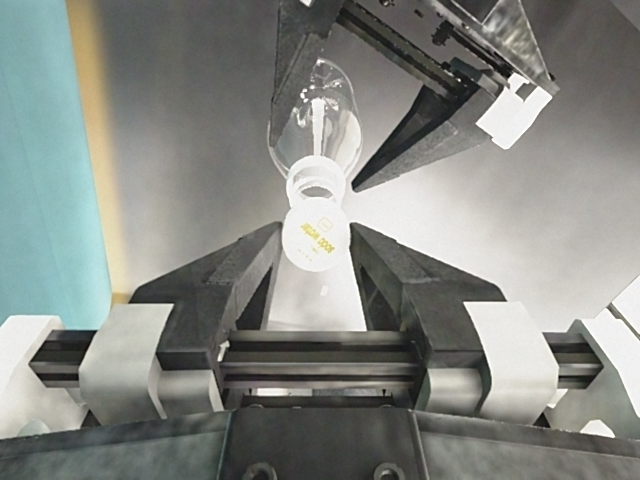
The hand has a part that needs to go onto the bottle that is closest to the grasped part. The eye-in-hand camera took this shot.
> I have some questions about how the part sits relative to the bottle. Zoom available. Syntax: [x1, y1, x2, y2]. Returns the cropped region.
[260, 160, 380, 280]
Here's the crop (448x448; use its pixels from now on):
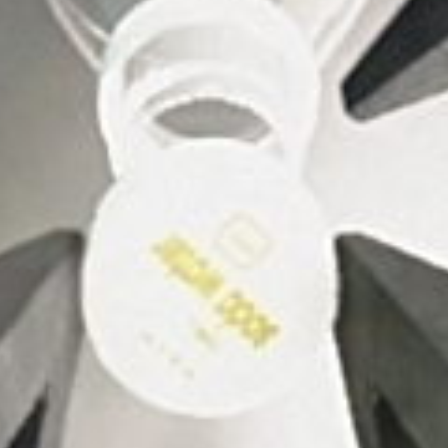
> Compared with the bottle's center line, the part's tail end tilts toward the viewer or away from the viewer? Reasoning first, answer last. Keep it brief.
If it were straight, the part would be seen about 36° from end-on
It's seen about 14° from end-on
Its tail end leans 36 - 14 = 22° toward the viewer, so its leading end points away from the viewer
Answer: Toward
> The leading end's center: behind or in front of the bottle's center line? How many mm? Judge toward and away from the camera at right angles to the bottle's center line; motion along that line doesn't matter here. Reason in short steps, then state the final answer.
Leading end at (208, 257), bottle at (207, 168)
Gap along the axis ≈ 15.2 mm
Pushed straight on, it lands at (207, 192)
Its miss has a component of 23.8 px away from the viewer
Scale that way ≈ 6.26 px/mm
Offset = 23.8 / 6.26 = 3.8 mm
Answer: Behind, 3.8 mm
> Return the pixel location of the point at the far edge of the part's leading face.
(209, 372)
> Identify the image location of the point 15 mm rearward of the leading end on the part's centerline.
(209, 288)
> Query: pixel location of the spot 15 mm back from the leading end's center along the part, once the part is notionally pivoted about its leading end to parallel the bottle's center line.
(208, 332)
